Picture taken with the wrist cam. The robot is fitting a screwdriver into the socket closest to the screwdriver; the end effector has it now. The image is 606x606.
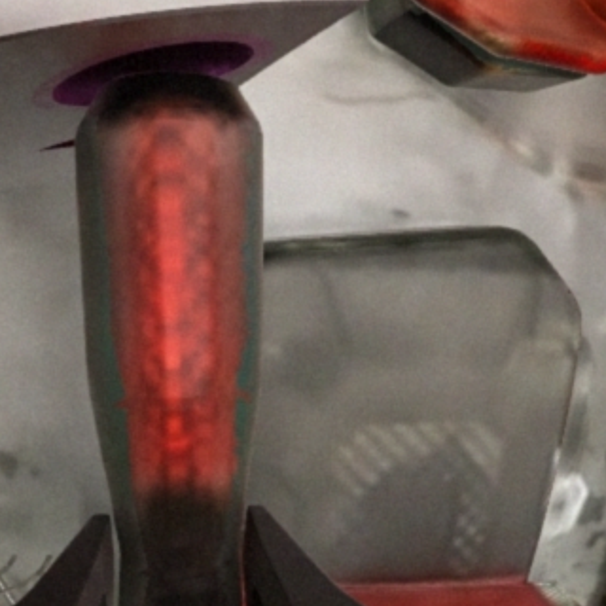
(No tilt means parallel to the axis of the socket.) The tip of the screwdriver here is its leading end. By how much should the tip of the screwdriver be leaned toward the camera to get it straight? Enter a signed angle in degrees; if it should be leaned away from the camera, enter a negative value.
4°
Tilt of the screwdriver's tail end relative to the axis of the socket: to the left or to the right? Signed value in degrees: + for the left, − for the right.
9
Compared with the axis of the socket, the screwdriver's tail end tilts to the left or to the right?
Left
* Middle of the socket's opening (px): [153, 75]
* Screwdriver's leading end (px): [165, 83]
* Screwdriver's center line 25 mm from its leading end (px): [174, 235]
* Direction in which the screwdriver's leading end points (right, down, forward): [-0.06, -0.99, -0.13]
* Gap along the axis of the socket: 2.0 mm
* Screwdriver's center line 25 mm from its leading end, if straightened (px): [199, 231]
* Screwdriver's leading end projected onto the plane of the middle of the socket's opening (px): [162, 72]
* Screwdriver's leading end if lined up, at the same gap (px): [155, 86]
